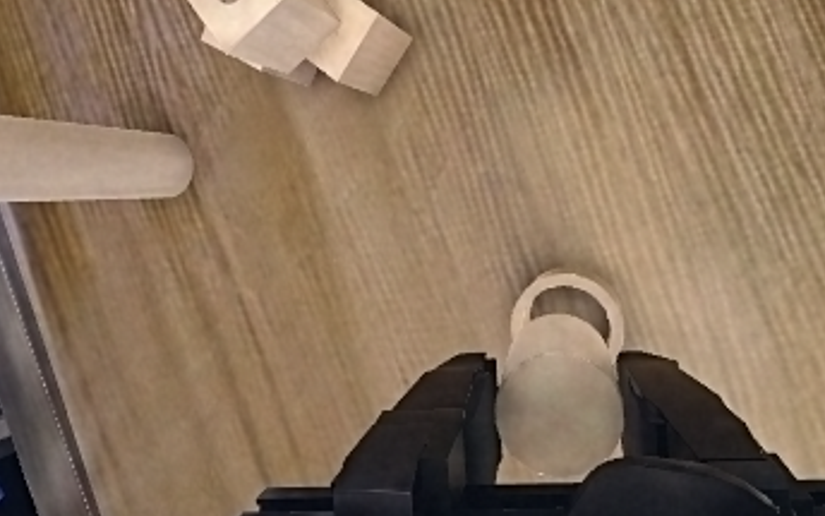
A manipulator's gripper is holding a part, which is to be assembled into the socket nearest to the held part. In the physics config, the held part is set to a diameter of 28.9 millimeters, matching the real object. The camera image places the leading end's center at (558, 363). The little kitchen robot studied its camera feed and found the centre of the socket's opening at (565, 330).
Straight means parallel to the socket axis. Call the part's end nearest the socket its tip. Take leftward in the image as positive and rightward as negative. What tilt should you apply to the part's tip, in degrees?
-7°
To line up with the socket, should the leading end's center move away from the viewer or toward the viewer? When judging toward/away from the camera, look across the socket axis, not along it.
away
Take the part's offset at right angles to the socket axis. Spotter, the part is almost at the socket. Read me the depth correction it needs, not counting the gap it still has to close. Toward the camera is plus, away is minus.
-2 mm
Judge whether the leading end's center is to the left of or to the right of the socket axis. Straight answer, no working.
right
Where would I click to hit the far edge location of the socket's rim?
(551, 370)
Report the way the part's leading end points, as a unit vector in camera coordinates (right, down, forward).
[0.08, -0.05, 1.00]
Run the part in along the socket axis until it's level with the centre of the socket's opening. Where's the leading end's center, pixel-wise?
(571, 325)
